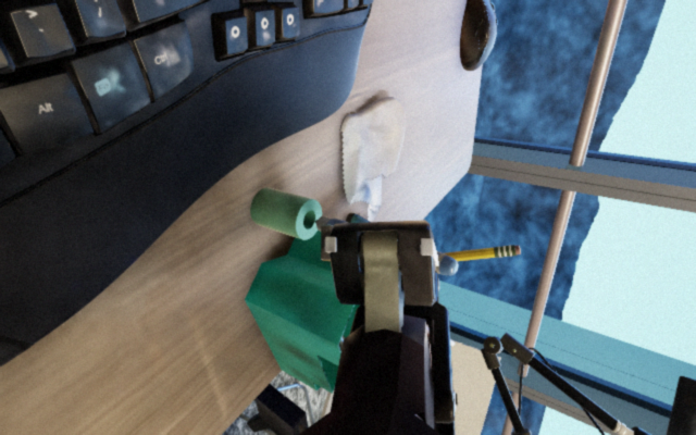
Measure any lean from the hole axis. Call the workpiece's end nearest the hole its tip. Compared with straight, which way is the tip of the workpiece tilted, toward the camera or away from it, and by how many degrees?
Away from the camera, 11°
